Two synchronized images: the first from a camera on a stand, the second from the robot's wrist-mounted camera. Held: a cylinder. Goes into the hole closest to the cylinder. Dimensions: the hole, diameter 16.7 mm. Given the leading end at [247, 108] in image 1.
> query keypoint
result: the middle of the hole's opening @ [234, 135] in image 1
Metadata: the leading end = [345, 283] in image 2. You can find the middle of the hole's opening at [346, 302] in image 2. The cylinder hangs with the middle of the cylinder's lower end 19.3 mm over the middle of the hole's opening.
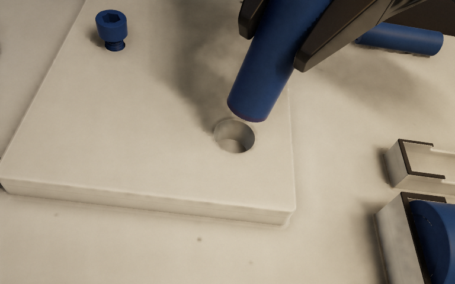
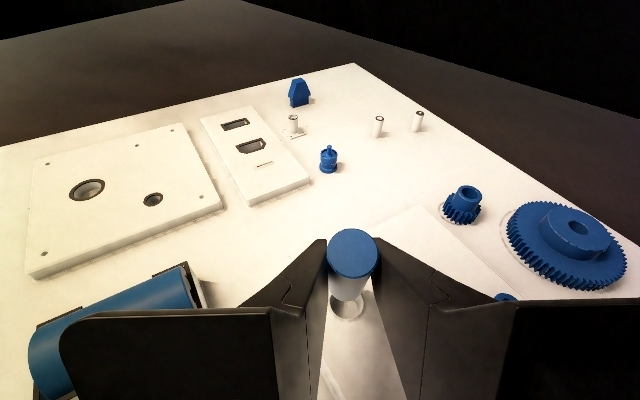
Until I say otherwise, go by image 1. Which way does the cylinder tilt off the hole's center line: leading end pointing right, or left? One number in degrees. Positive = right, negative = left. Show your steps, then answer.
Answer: Leading end at [247, 108]
30 mm back along its center line: [283, 34]
If it were straight, that would be at [267, 40]
The difference has a component of 14.7 px right
At about 3.35 px/mm, that's 14.7 / 3.35 = 4.4 mm
Its tail end leans asin(4.4 / 30) = 8° that way, so its leading end points left
Answer: -8

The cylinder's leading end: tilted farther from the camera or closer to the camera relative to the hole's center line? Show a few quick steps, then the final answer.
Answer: Leading end at [247, 108]
30 mm back along its center line: [283, 34]
If it were straight, that would be at [267, 40]
The difference has a component of 13.5 px farther from the camera
At about 2.02 px/mm, that's 13.5 / 2.02 = 6.7 mm
Its tail end leans asin(6.7 / 30) = 13° that way, so its leading end points closer to the camera
Answer: closer

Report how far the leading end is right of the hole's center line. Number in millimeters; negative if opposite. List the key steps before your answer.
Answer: Leading end at [247, 108], hole at [234, 135]
Gap along the axis ≈ 19.3 mm
Pushed straight in, it lands at [238, 139]
Its miss has a component of 4.6 px right
Scale that way ≈ 2.47 px/mm
Offset = 4.6 / 2.47 = 1.9 mm
Answer: 1.9

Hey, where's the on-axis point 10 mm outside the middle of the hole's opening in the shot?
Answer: [238, 120]

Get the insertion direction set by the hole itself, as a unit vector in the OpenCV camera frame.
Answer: [-0.15, 0.58, 0.80]

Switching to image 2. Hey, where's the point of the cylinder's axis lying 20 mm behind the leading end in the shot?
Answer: [347, 273]

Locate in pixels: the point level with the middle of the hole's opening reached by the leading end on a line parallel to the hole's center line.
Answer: [342, 300]

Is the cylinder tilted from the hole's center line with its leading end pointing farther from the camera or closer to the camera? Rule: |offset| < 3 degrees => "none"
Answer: farther

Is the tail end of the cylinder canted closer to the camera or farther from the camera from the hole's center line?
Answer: closer
